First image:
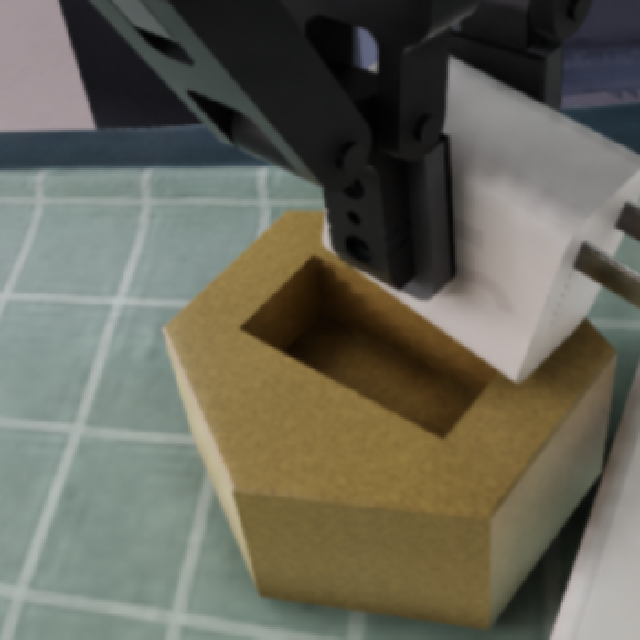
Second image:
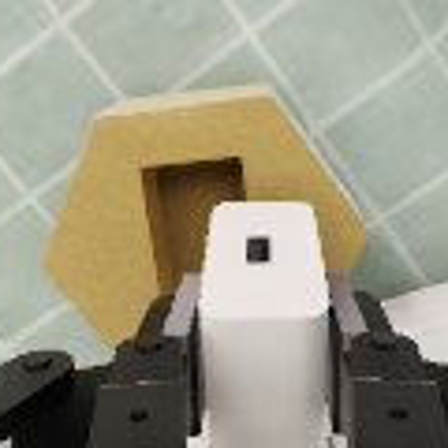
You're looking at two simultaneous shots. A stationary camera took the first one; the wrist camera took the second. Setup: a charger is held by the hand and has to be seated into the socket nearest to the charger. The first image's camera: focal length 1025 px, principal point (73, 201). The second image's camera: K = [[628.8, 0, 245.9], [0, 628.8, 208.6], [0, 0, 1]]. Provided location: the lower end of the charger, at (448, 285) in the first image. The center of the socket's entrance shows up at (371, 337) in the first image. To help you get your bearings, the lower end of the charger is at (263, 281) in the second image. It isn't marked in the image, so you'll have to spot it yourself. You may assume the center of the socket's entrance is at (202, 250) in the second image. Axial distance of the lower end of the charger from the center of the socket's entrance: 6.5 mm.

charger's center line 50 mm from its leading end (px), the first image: (489, 120)
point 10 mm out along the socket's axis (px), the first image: (368, 306)
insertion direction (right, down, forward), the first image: [0.25, 0.74, 0.62]
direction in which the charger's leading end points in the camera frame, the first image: [0.12, 0.66, 0.74]
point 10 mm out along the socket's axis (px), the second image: (198, 263)
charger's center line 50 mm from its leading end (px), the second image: (265, 414)
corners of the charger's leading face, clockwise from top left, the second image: (220, 202), (304, 201), (301, 350), (227, 351)
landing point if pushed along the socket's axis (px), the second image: (263, 272)
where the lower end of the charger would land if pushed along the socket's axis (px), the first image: (448, 306)
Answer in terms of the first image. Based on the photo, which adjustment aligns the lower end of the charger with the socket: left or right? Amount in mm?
left, 16.5 mm
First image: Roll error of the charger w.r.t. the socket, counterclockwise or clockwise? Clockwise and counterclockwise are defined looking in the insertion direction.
clockwise
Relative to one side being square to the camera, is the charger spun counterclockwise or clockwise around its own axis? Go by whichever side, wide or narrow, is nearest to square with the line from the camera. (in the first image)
clockwise
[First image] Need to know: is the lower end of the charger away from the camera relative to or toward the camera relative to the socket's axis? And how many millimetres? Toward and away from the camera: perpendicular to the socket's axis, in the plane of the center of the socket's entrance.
away, 8.8 mm
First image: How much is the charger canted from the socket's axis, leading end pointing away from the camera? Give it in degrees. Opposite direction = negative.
7
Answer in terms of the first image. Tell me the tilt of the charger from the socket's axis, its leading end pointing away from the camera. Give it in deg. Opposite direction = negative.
7
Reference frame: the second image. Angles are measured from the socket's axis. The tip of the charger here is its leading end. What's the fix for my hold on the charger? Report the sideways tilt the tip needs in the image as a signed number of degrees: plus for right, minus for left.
2°
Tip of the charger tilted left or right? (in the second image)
Left
